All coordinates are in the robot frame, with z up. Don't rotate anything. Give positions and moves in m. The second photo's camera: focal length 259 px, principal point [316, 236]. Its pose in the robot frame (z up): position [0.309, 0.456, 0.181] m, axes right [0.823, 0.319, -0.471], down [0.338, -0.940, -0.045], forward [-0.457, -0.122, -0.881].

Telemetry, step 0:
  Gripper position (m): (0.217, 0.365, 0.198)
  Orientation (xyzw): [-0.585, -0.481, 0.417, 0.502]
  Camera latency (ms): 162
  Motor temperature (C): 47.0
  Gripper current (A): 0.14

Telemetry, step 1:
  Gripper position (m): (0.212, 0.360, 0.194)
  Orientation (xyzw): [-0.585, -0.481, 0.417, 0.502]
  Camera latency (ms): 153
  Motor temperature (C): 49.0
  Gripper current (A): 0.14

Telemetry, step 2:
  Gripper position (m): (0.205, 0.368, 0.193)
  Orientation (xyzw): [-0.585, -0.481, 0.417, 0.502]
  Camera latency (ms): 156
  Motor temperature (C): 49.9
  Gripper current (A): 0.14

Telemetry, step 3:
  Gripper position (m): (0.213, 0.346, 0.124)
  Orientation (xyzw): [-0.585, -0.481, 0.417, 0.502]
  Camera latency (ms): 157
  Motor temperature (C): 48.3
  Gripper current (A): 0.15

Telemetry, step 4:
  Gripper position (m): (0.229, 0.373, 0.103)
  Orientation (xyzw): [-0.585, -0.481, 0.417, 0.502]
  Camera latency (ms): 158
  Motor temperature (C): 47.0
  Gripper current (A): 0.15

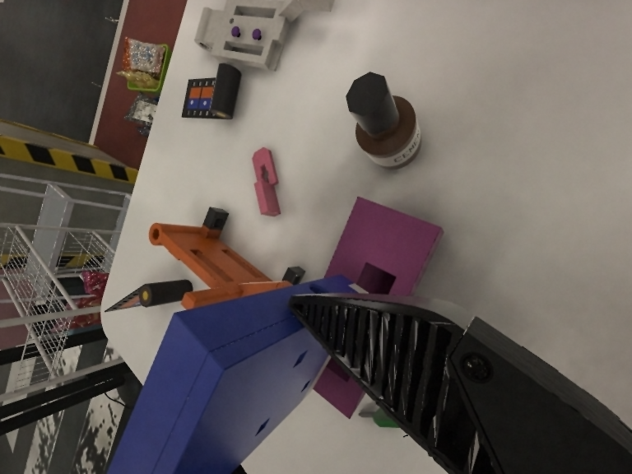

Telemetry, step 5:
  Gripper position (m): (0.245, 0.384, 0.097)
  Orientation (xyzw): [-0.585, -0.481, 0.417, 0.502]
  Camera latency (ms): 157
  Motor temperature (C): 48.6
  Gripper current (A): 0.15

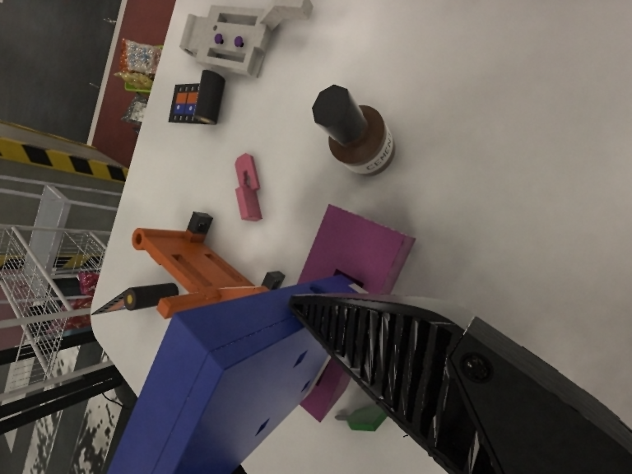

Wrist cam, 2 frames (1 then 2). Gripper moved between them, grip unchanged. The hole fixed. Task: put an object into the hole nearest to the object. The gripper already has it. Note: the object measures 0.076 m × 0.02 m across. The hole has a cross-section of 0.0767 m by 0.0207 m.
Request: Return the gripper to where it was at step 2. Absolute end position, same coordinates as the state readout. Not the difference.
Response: (0.205, 0.368, 0.193)

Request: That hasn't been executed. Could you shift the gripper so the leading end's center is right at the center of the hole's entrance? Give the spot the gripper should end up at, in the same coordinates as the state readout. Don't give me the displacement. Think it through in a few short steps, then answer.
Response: Now at (0.245, 0.384, 0.097)
Move by (-0.003, 0.000, -0.008)
x: 0.245 - 0.003 = 0.242
y: 0.384 + 0.000 = 0.384
z: 0.097 - 0.008 = 0.089
=> (0.242, 0.384, 0.089)

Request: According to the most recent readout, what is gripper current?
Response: 0.15 A
